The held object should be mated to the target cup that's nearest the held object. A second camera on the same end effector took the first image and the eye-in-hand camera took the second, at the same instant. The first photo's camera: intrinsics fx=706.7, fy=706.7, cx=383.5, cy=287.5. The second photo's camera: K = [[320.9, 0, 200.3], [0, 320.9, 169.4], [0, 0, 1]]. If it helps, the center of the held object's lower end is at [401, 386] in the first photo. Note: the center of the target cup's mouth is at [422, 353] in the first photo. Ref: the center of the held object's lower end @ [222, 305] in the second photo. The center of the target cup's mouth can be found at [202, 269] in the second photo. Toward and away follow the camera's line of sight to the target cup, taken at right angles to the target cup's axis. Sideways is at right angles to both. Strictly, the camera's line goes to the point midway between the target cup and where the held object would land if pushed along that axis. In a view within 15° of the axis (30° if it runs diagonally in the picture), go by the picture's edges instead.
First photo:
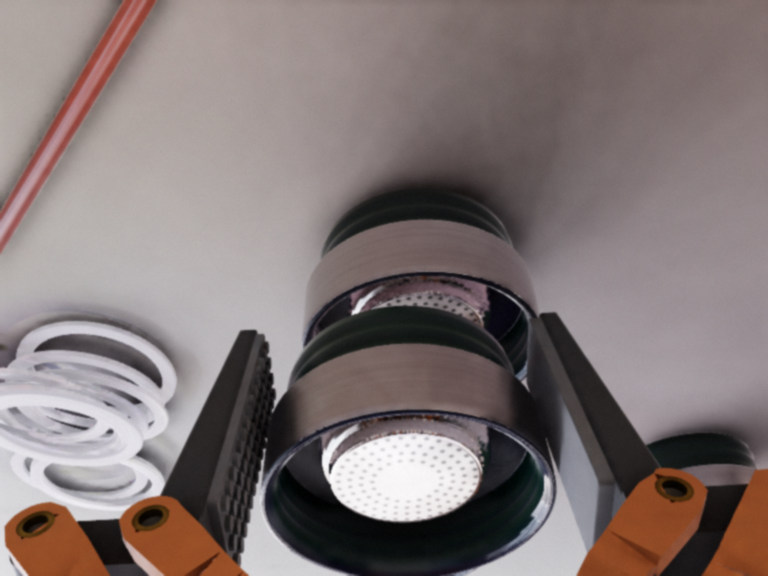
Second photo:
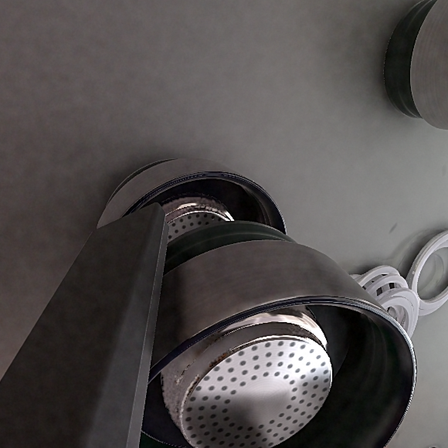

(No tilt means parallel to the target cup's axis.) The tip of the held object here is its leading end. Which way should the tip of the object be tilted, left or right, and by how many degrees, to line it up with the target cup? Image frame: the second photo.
Left, 9 degrees
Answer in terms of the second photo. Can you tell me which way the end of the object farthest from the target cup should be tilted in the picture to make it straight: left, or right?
Right
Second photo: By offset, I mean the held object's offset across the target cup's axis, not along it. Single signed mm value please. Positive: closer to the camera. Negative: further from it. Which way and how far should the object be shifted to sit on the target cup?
6
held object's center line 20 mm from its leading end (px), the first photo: [404, 446]
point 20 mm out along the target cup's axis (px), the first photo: [426, 415]
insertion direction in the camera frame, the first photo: [-0.02, -0.75, 0.66]
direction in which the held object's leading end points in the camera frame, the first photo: [-0.03, -0.64, 0.77]
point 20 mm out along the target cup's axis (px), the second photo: [228, 307]
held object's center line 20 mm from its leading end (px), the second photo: [244, 362]
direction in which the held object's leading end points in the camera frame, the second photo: [-0.22, -0.32, 0.92]
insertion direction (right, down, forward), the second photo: [-0.36, -0.26, 0.90]
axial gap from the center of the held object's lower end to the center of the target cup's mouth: 12 mm
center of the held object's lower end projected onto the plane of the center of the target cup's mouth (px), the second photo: [207, 284]
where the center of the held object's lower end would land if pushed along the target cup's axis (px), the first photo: [399, 351]
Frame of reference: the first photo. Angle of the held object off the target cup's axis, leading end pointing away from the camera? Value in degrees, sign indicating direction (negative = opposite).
9
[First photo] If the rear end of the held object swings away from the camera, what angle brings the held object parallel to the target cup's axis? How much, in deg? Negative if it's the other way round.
9
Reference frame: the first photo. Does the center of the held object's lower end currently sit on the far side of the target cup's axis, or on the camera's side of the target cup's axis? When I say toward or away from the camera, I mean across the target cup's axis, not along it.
camera's side
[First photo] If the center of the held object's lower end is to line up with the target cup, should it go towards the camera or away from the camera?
away
